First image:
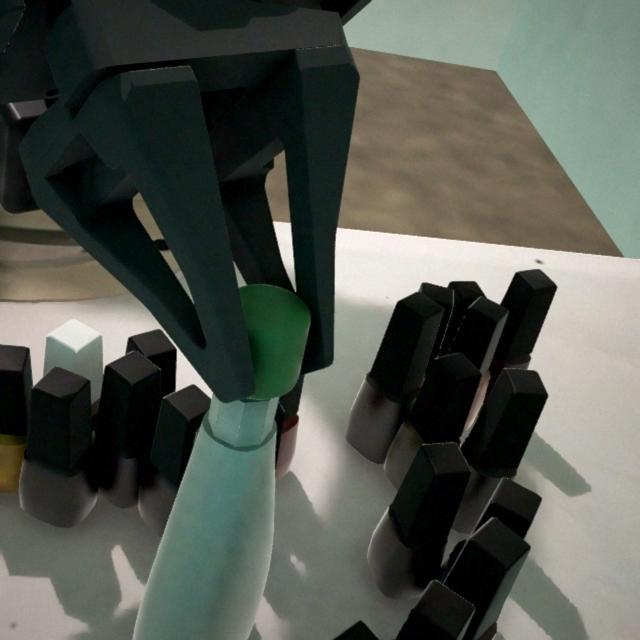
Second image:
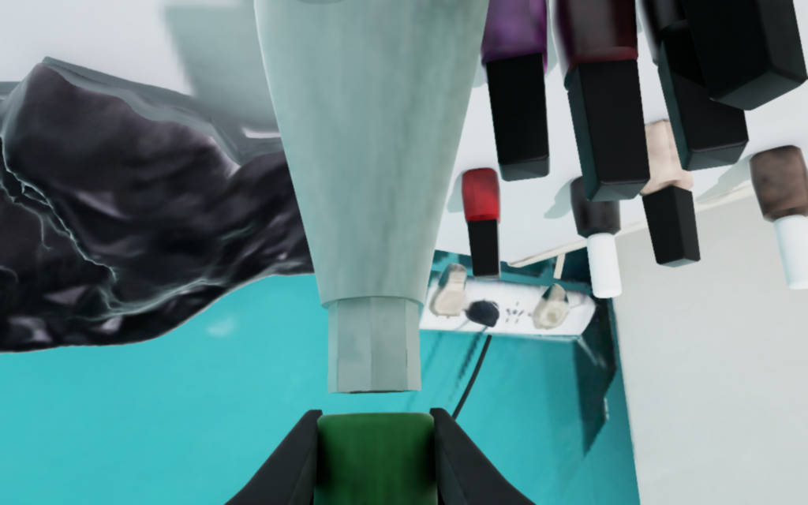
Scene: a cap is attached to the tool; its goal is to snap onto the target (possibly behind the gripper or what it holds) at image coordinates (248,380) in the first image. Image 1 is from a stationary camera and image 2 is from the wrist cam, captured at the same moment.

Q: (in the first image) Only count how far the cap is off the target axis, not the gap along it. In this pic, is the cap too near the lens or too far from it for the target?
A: Too near
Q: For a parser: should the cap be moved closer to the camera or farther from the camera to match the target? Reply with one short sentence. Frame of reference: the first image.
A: It should be moved farther from the camera.
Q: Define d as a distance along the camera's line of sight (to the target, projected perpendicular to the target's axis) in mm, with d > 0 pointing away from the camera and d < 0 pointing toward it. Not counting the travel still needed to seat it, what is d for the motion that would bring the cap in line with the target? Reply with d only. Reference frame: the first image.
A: 1.3
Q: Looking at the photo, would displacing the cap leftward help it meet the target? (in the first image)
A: Yes
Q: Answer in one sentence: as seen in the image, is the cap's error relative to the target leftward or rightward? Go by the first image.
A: Its error is rightward.
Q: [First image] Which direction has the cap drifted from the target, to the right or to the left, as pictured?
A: It has drifted to the right.
